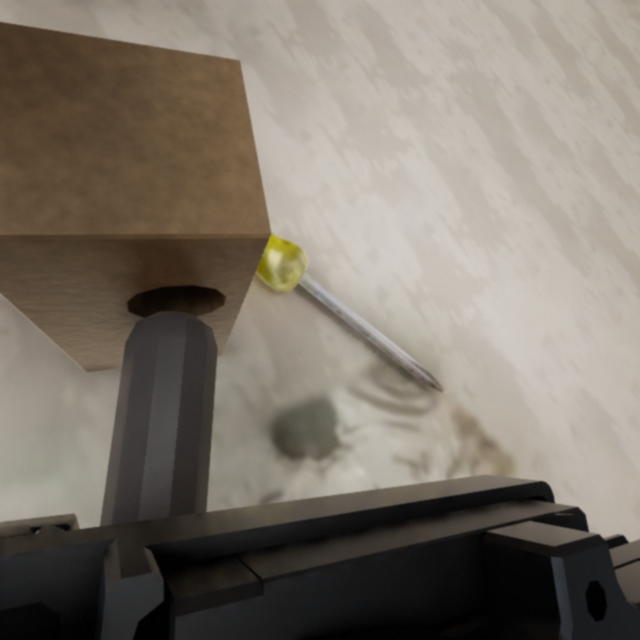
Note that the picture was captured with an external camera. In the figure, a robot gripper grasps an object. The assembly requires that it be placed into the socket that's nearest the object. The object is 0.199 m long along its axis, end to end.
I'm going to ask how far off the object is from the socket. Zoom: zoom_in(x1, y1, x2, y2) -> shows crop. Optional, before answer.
zoom_in(0, 210, 360, 570)
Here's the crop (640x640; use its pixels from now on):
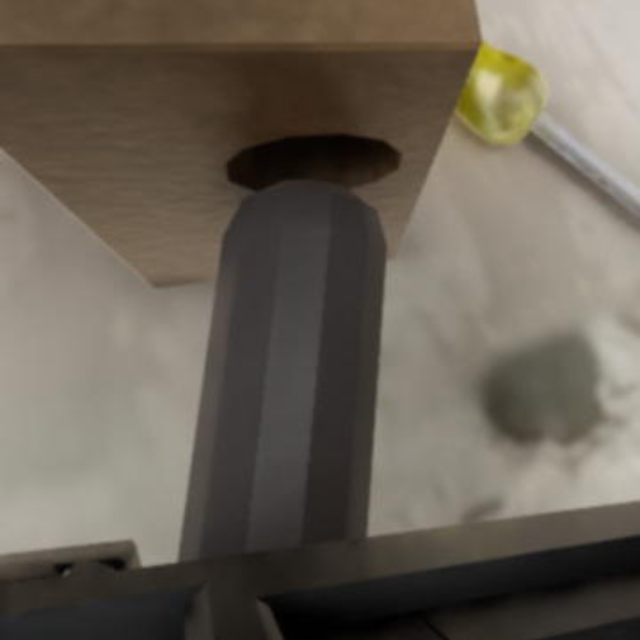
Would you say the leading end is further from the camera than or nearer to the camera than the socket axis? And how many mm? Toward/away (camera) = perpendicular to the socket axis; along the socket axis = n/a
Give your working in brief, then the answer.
Leading end at (312, 189), socket at (316, 167)
Gap along the axis ≈ 1.2 mm
Pushed straight in, it lands at (311, 182)
Its miss has a component of 14.9 px further from the camera
Scale that way ≈ 2.22 px/mm
Offset = 14.9 / 2.22 = 6.7 mm
Answer: Further, 6.7 mm
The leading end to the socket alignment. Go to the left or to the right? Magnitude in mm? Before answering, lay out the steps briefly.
Leading end at (312, 189), socket at (316, 167)
Gap along the axis ≈ 1.2 mm
Pushed straight in, it lands at (311, 182)
Its miss has a component of 6.7 px to the left
Scale that way ≈ 6.88 px/mm
Offset = 6.7 / 6.88 = 1.0 mm
Answer: Right, 1.0 mm
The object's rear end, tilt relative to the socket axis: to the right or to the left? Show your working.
Leading end at (312, 189)
30 mm back along its center line: (296, 386)
If it were straight, that would be at (331, 382)
The difference has a component of 36.4 px to the left
At about 7.37 px/mm, that's 36.4 / 7.37 = 4.9 mm
Its rear end leans asin(4.9 / 30) = 9° that way, so its leading end points to the right
Answer: Left
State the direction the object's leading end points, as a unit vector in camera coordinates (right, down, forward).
[-0.03, -0.96, 0.28]
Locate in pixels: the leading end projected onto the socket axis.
(317, 174)
